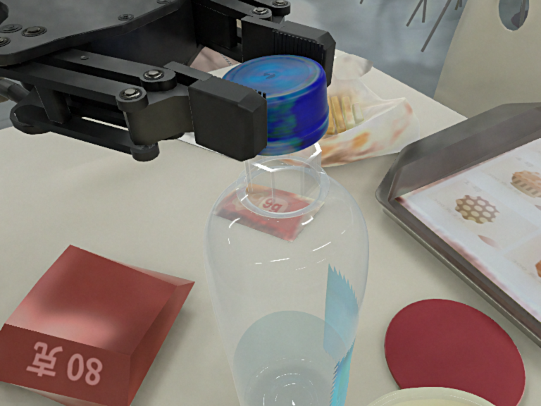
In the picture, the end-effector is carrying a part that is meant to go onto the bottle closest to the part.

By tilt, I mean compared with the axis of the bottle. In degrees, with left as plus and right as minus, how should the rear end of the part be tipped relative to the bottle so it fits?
-3.7°

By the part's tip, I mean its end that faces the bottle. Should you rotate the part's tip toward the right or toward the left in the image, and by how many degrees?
Toward the left, 3.7°
